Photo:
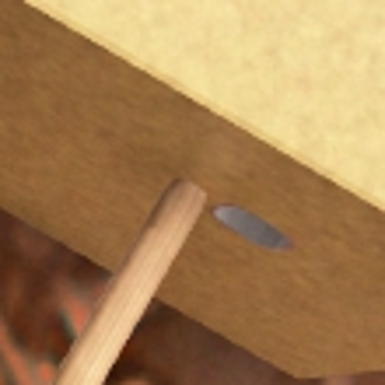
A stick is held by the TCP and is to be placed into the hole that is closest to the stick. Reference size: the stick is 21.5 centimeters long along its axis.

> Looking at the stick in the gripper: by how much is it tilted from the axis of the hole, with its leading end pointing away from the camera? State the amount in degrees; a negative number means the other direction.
4
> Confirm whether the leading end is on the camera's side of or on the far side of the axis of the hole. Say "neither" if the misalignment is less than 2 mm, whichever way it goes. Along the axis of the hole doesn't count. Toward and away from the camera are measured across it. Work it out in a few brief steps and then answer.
Leading end at [189, 188], hole at [251, 227]
Gap along the axis ≈ 0.9 mm
Pushed straight in, it lands at [193, 181]
Its miss has a component of 15.1 px towards the camera
Scale that way ≈ 2.62 px/mm
Offset = 15.1 / 2.62 = 5.8 mm
=> Camera's side
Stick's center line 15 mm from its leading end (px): [127, 294]
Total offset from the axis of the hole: 10.7 mm
